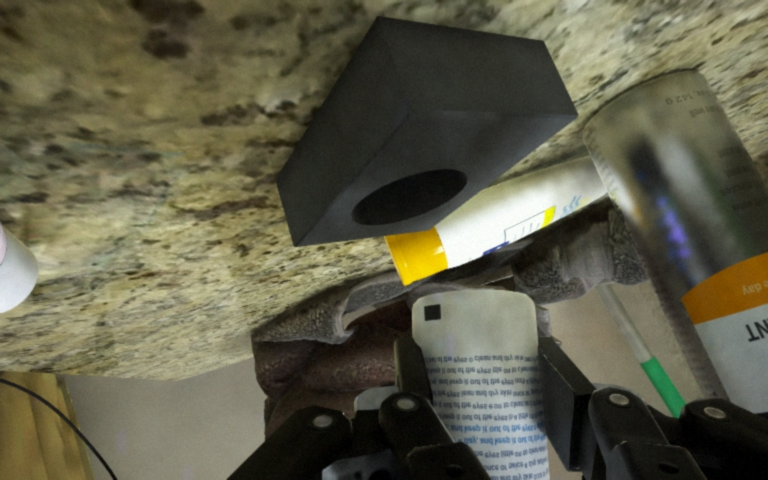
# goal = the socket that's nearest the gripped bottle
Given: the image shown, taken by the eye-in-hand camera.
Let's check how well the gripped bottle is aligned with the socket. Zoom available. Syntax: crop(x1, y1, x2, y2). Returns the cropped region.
crop(260, 60, 680, 480)
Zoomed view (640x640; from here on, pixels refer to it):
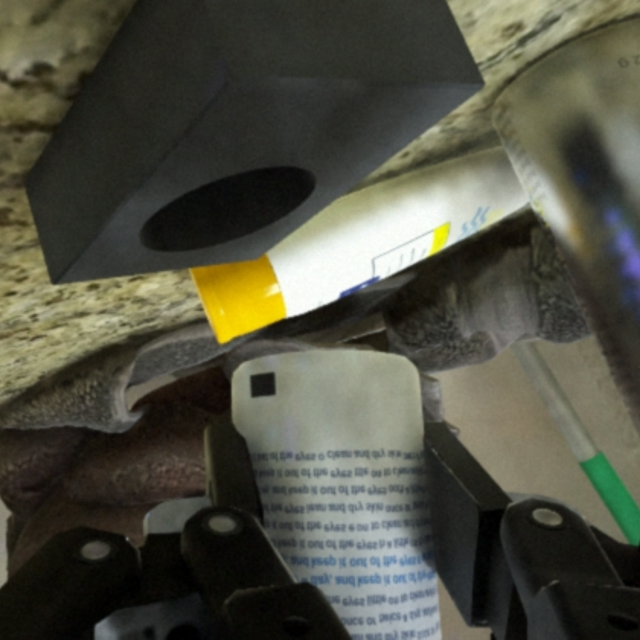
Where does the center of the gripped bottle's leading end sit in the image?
(322, 361)
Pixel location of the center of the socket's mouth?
(228, 212)
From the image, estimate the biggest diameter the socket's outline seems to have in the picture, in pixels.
187
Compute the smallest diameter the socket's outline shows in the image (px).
62
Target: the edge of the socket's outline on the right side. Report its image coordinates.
(316, 180)
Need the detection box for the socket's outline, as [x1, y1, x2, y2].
[139, 166, 316, 252]
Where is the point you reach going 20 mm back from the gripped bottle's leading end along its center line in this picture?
(328, 461)
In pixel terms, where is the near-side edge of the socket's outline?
(214, 181)
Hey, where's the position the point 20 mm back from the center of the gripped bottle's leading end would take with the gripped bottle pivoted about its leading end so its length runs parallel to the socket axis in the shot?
(357, 456)
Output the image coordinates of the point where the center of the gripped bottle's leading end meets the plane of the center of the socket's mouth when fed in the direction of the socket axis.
(265, 204)
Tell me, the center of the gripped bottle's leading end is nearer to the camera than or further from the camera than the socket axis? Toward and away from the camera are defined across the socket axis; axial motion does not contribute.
Further
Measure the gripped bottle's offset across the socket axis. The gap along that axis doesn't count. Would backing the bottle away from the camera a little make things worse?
Yes
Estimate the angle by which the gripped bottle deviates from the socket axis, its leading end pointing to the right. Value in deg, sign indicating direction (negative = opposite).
17
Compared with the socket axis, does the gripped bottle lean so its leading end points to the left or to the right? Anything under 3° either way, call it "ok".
Right
